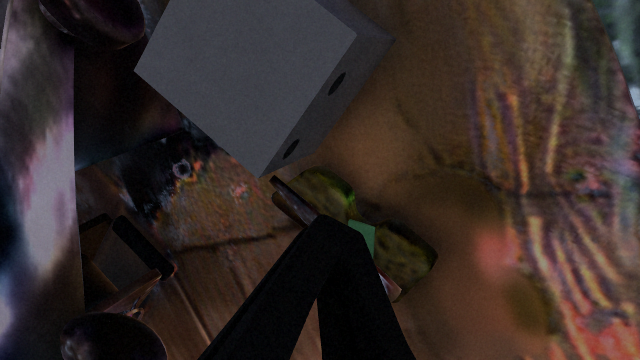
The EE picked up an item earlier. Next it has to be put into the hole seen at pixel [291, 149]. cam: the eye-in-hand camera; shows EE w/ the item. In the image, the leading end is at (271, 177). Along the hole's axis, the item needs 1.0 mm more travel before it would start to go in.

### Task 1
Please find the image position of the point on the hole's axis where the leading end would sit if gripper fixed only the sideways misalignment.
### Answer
(293, 151)

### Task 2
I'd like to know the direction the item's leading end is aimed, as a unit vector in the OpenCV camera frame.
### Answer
[-0.72, -0.69, -0.04]

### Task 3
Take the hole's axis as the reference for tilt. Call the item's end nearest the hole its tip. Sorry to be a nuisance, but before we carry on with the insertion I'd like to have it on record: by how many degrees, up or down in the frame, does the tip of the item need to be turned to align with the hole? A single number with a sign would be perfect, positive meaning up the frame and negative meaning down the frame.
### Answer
-3°

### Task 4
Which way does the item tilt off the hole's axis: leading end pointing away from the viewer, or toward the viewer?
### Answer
toward

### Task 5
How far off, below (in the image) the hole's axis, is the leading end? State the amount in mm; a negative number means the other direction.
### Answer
9.6

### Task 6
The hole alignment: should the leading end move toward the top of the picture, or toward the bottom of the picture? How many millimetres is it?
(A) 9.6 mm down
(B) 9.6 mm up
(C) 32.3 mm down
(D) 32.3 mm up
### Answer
B

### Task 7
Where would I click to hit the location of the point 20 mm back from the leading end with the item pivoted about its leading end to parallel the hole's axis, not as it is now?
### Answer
(325, 224)

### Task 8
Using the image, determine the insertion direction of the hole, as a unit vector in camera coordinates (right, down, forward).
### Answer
[-0.75, -0.64, 0.14]

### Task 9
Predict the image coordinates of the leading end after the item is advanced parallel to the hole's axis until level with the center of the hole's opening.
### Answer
(268, 175)
